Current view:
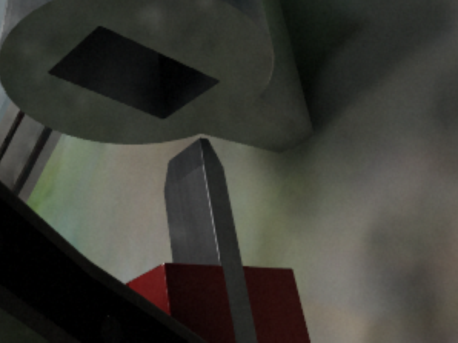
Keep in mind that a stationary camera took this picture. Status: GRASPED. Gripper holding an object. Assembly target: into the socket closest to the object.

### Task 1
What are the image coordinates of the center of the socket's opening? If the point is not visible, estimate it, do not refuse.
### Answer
[134, 77]
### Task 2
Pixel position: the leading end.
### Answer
[187, 149]
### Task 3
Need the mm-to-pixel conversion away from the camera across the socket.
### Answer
3.4
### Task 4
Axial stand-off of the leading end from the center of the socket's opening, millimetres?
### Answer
11 mm
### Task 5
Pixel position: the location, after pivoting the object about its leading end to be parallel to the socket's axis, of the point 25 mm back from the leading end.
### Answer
[203, 320]
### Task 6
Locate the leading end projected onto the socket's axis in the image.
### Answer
[135, 134]
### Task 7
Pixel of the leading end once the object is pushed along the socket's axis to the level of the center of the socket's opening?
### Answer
[182, 92]
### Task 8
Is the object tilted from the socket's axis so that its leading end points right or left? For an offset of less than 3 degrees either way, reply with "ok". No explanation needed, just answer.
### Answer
left
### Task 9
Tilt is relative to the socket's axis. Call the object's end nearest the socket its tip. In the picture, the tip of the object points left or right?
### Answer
left
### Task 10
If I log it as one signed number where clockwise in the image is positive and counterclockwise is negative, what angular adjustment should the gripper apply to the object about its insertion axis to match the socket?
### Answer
9°
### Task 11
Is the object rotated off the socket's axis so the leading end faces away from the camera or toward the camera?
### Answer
toward
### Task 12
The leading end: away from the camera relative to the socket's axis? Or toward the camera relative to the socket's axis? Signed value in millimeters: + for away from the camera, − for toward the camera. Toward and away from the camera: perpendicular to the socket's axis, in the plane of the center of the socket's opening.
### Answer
5
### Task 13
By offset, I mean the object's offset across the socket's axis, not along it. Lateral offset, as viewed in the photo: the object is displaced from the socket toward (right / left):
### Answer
Right
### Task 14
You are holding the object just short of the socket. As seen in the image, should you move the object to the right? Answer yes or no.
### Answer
No
